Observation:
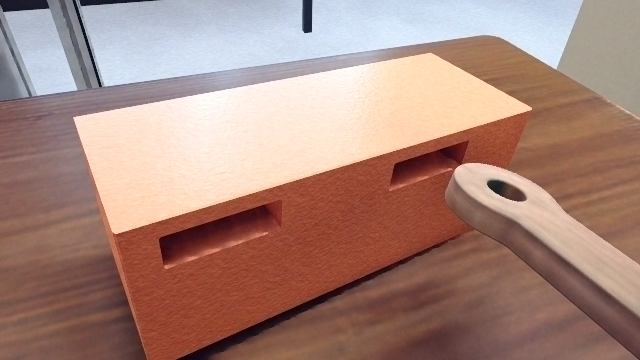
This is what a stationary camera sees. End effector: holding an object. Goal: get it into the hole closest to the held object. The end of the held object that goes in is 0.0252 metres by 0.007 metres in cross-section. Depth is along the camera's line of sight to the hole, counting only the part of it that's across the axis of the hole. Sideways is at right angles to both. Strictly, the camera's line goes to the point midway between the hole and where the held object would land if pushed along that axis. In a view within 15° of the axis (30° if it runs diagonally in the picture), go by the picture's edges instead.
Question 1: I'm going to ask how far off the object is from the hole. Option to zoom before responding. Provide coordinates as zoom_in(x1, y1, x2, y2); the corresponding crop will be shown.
zoom_in(300, 20, 640, 360)
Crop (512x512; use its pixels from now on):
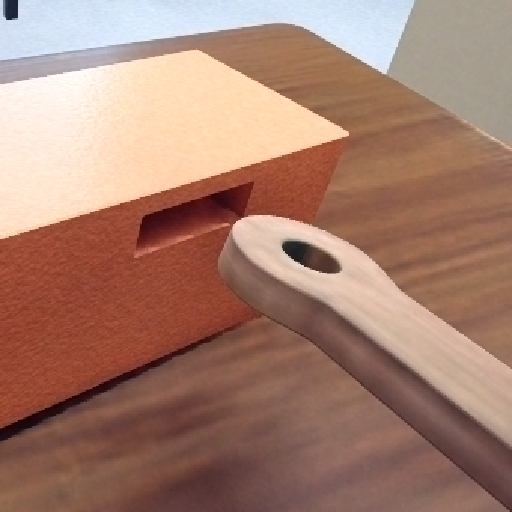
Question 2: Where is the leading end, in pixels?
(248, 231)
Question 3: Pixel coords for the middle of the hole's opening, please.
(195, 218)
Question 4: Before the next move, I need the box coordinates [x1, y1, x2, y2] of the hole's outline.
[133, 180, 255, 258]
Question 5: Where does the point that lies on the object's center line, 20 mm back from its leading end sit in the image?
(337, 300)
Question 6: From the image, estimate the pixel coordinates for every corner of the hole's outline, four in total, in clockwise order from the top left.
(142, 216), (255, 180), (242, 220), (133, 258)
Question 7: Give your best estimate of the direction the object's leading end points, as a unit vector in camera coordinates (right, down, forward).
[-0.45, -0.53, 0.72]
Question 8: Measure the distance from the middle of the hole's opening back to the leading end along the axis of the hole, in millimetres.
10.5
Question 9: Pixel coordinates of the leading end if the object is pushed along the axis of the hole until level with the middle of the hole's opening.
(206, 200)
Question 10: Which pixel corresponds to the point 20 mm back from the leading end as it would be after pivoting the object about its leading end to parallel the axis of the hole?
(342, 302)
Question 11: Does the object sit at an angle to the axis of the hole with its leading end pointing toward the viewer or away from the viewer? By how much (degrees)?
6° away
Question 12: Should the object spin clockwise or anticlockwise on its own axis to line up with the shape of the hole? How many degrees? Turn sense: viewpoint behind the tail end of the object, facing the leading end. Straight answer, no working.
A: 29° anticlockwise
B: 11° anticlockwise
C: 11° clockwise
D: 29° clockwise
B
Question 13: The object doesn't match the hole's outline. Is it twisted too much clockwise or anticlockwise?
clockwise
